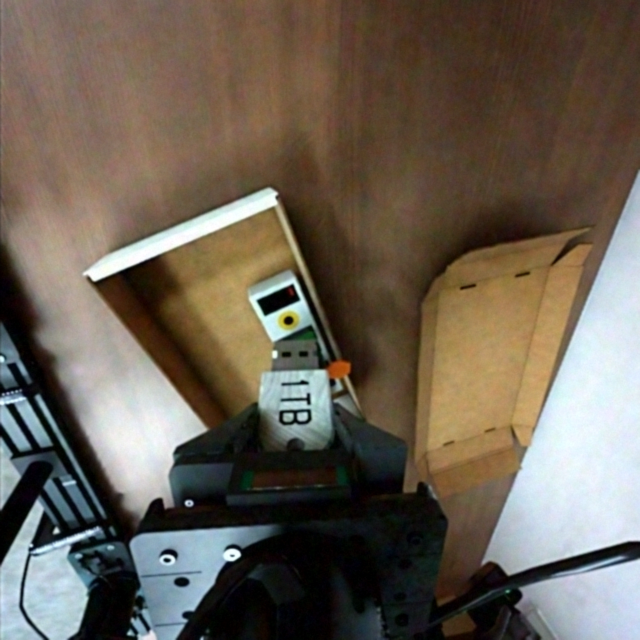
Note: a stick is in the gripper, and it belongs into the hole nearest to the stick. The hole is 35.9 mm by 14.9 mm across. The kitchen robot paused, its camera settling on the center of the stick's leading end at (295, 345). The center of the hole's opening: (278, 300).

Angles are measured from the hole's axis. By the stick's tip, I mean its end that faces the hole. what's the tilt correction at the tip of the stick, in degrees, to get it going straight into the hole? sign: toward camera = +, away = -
-6°
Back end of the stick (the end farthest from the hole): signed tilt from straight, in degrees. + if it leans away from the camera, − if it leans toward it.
6°
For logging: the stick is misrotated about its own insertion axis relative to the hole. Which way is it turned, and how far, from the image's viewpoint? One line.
clockwise 20 degrees
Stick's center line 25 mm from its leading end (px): (295, 366)
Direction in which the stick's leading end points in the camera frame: [-0.07, -0.59, 0.80]
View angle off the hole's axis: 24 deg
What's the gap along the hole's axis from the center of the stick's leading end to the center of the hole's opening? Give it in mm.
Unclear at this size: about 86 to 121 mm. A closer look would help.
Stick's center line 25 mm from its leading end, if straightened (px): (301, 362)
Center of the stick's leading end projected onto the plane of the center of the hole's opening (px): (278, 300)
